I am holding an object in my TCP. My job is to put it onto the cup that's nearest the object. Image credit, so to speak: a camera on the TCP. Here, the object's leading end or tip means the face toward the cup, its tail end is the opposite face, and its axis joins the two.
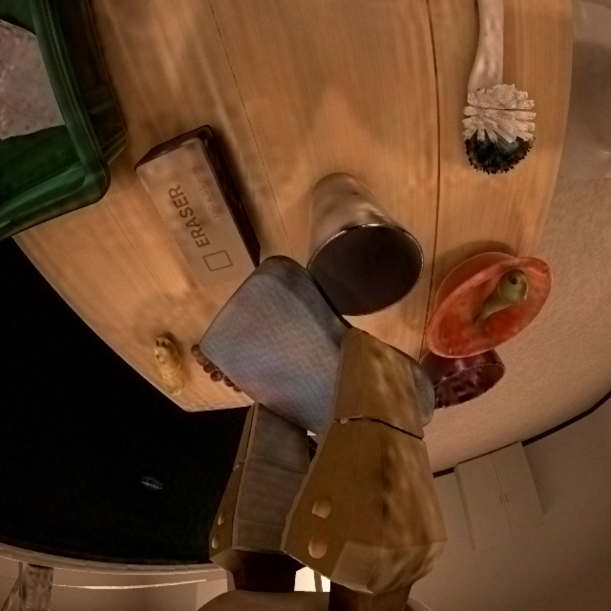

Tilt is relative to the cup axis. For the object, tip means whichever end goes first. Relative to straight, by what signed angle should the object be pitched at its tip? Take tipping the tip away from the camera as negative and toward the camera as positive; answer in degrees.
+19°

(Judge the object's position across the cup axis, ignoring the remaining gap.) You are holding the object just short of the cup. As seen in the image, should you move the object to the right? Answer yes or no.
Yes

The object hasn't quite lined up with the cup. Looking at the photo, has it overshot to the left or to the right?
It has overshot to the left.

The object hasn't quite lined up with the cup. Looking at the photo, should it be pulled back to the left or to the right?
It should be pulled back to the right.

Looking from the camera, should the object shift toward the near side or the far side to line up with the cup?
Near side

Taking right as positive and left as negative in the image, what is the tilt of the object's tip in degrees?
15°

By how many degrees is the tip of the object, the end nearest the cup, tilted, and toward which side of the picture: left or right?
15° to the right

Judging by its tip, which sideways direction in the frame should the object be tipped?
Left
